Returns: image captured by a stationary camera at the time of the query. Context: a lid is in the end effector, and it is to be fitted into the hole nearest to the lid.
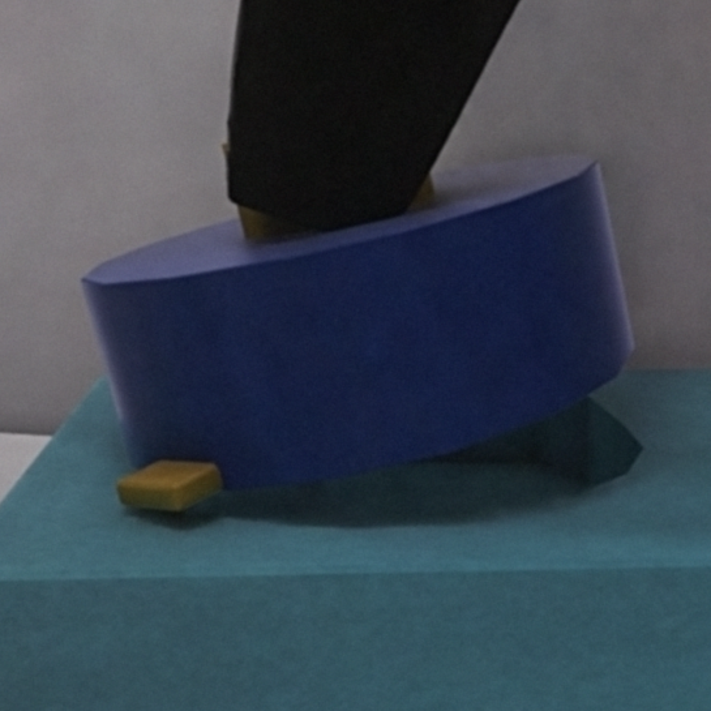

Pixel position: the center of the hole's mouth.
(394, 438)
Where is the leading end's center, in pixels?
(382, 396)
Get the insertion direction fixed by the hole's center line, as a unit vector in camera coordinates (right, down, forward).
[-0.01, 0.98, 0.18]
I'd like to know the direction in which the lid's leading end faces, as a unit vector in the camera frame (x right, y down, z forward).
[0.22, 0.96, 0.20]
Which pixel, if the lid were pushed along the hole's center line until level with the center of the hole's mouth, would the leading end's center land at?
(382, 453)
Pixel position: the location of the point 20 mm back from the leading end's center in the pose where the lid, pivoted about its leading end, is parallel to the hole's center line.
(382, 255)
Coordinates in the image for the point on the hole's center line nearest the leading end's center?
(394, 383)
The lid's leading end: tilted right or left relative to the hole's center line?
Right
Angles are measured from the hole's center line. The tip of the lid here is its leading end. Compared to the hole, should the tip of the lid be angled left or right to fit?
Left.
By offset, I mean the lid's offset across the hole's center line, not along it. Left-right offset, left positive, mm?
2 mm
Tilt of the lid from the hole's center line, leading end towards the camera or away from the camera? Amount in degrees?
Away, 1 degree
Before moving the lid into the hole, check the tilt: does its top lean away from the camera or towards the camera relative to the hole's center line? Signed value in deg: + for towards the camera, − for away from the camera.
1
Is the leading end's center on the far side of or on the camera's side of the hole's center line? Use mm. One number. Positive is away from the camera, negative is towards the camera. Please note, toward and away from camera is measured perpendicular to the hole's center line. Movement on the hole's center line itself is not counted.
-8
